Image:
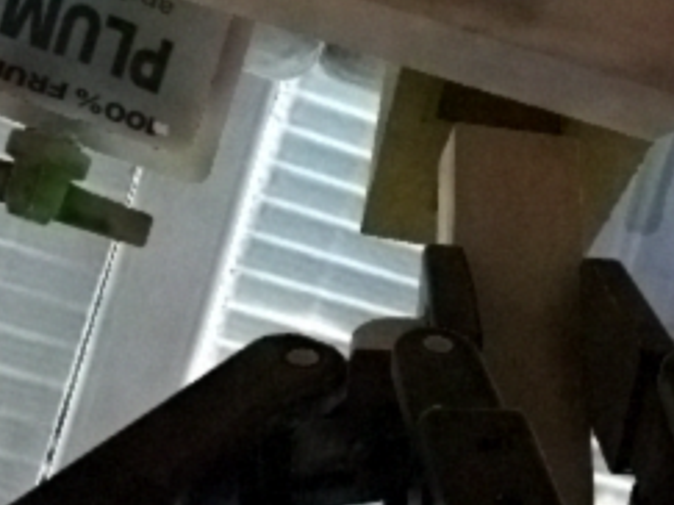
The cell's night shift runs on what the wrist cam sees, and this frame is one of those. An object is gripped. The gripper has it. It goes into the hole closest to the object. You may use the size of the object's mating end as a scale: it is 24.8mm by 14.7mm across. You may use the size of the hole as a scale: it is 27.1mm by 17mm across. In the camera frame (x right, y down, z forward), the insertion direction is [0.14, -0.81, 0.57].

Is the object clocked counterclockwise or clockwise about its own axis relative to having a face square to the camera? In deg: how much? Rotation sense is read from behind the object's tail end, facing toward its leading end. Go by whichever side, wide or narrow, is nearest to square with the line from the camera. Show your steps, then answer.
Across its leading end, its midline runs from (446, 140) to (567, 156)
Square to the camera, that would run from (445, 150) to (570, 146)
So it's rolled about 16° clockwise
Final answer: clockwise, 16 degrees
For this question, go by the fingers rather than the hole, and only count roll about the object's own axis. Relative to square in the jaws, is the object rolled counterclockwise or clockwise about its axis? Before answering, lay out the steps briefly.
Across its leading end, its midline runs from (446, 140) to (567, 156)
Square in the fingers, that would run from (445, 143) to (568, 153)
So it's rolled about 5° clockwise
Final answer: clockwise
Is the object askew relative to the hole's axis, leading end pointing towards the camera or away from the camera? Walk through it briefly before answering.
If it were straight, the object would be seen about 47° from end-on
It's seen about 57° from end-on
Its tail end leans 57 - 47 = 10° away from the camera, so its leading end points towards the camera
Final answer: towards
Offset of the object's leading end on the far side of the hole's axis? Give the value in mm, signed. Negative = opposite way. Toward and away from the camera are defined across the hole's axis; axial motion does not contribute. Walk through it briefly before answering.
Leading end at (507, 148), hole at (508, 101)
Gap along the axis ≈ 8.8 mm
Pushed straight in, it lands at (508, 117)
Its miss has a component of 15.5 px away from the camera
Scale that way ≈ 3.52 px/mm
Offset = 15.5 / 3.52 = 4.4 mm
Final answer: 4.4
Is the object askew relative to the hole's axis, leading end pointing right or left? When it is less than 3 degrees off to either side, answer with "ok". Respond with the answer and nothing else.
ok
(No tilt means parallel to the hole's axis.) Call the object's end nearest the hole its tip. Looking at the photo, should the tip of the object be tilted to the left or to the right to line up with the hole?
To the right.
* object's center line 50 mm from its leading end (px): (508, 385)
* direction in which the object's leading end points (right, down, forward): [0.08, -0.90, 0.42]
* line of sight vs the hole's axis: 44 degrees
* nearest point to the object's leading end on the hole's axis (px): (507, 133)
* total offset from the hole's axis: 4.4 mm
